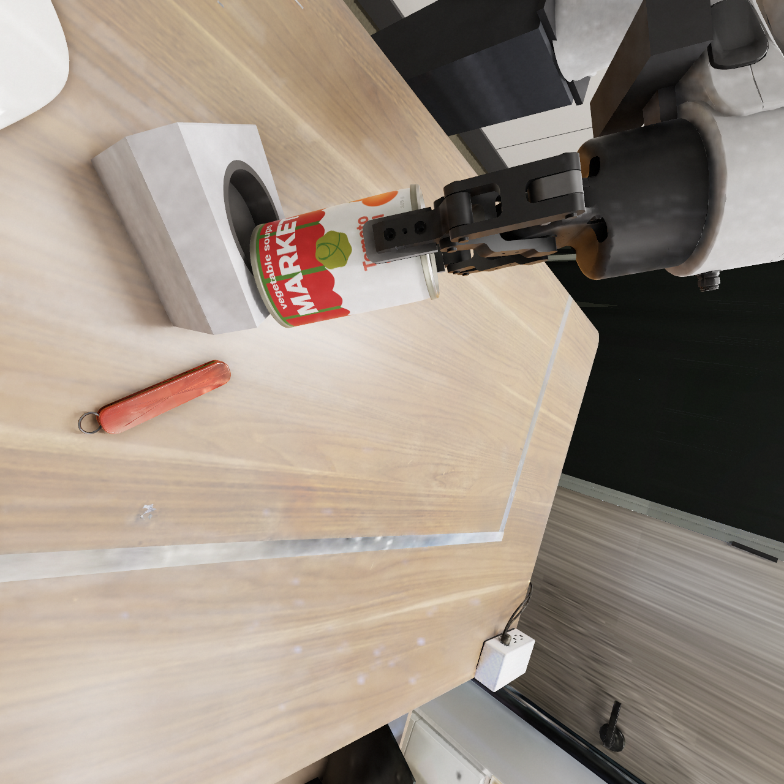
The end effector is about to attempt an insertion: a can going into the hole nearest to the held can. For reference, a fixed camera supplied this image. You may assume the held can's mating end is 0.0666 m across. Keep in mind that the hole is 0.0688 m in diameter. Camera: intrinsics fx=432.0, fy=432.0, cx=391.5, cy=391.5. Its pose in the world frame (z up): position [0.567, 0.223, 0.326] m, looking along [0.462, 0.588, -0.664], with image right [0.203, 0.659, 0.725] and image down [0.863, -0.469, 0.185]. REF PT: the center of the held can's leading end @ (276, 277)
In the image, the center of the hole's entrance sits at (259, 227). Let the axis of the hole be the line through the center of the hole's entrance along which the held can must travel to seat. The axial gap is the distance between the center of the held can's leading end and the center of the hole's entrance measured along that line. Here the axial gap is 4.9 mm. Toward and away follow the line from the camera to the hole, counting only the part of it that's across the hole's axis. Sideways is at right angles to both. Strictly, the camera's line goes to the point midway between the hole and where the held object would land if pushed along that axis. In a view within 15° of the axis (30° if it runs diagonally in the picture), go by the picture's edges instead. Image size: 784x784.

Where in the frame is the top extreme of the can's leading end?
(260, 224)
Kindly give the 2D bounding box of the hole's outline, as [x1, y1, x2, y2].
[228, 169, 283, 282]
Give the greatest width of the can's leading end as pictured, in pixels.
108
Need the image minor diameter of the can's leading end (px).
40
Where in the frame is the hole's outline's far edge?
(279, 226)
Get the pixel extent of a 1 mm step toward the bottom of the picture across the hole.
1.7
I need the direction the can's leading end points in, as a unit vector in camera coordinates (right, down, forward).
[-0.97, 0.16, 0.19]
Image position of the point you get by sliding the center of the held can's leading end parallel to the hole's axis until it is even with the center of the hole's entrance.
(269, 279)
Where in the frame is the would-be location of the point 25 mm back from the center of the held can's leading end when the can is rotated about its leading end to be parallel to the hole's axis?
(312, 270)
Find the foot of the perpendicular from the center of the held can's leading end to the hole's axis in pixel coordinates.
(266, 226)
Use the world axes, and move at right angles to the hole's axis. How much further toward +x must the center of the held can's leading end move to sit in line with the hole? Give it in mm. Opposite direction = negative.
-31
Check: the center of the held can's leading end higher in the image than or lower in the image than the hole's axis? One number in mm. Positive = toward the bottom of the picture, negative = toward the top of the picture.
+32
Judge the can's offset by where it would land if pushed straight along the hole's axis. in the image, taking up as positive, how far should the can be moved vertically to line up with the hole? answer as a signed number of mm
+32 mm
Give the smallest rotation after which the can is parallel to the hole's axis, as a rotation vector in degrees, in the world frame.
[1, 1, -1]
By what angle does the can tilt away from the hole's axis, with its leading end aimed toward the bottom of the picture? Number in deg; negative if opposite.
+2
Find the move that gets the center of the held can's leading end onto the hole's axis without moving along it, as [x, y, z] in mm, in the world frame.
[-30.9, 7.8, -5.6]
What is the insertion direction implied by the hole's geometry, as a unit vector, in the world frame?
[0.00, -0.59, -0.81]
